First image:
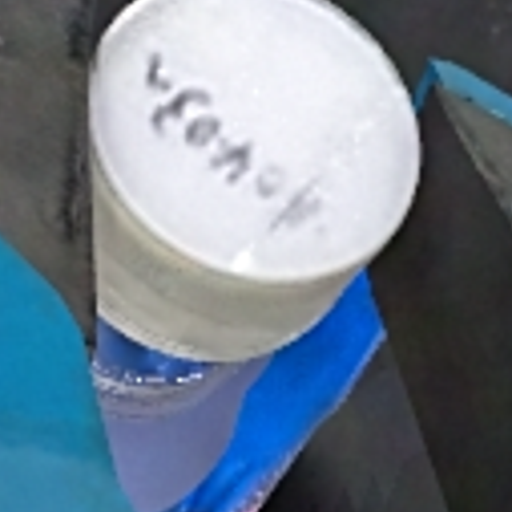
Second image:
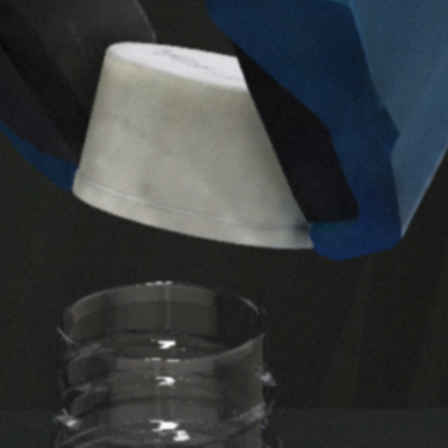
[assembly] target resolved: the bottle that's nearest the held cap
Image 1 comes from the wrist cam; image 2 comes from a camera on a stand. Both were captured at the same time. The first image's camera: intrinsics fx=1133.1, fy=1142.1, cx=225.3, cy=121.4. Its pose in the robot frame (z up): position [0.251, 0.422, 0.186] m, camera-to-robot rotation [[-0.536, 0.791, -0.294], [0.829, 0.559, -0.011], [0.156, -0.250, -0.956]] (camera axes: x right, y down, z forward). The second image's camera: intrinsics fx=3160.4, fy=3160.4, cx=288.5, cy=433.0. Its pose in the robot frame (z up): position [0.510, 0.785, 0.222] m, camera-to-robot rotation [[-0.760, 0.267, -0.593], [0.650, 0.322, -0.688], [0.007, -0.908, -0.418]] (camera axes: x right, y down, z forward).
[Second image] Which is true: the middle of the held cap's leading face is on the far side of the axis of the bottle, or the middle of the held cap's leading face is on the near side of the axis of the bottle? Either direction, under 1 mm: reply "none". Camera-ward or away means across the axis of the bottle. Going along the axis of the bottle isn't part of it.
Far side
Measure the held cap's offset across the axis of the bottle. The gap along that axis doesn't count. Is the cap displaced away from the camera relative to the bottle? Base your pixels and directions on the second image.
Yes
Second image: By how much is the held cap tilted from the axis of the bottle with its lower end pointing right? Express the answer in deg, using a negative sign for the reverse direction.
-12
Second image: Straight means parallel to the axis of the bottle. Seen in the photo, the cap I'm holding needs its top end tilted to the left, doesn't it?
Yes
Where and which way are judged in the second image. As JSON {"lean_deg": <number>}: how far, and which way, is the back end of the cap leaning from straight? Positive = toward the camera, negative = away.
{"lean_deg": -11}
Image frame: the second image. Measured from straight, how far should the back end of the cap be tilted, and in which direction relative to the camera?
11°, toward the camera
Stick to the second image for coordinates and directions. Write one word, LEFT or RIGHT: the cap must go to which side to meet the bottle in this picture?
LEFT
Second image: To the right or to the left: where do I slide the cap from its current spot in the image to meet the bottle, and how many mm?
To the left, 6 mm
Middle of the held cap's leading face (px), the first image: (204, 204)
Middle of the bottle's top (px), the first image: (156, 265)
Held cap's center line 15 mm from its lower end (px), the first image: (238, 150)
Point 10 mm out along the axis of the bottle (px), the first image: (164, 255)
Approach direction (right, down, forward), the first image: [-0.16, 0.25, 0.96]
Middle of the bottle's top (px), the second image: (162, 318)
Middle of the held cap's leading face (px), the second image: (200, 215)
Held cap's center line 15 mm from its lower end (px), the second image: (218, 122)
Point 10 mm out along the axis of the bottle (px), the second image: (161, 259)
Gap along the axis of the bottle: 16 mm
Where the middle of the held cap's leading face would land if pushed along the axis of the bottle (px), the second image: (200, 308)
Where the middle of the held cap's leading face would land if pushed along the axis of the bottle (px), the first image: (188, 224)
